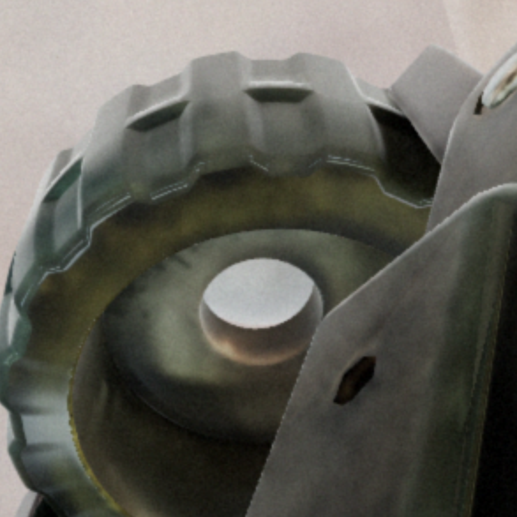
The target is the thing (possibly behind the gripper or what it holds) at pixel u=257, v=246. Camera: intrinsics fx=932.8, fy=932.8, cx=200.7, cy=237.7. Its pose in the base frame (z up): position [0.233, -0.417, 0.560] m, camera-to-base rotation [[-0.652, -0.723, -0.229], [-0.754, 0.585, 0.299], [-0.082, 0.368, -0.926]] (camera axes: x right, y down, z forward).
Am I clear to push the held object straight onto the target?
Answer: No. Tilt the held object's tail end 5° to the left and 4° toward the viewer, pivoting on its leading end. Shift the held object 3 mm toward the viewer. Then slide it straight on.

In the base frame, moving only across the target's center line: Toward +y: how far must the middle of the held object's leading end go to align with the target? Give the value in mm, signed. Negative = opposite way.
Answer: -2

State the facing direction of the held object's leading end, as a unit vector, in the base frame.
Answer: [0.11, 0.02, -0.99]

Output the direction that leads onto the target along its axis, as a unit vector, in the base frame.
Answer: [0.00, 0.00, -1.00]

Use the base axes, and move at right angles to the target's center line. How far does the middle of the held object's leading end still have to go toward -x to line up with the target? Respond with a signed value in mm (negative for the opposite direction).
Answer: -2

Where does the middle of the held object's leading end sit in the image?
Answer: (256, 275)

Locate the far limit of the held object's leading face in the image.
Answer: (242, 459)

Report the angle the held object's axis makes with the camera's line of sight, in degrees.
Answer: 28°

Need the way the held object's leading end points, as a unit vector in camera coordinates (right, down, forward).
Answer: [-0.01, -0.44, 0.90]

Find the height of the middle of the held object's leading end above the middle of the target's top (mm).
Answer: 3 mm

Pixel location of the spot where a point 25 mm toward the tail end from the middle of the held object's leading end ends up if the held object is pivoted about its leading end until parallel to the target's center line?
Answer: (250, 370)

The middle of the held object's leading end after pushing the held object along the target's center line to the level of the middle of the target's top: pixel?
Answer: (257, 266)
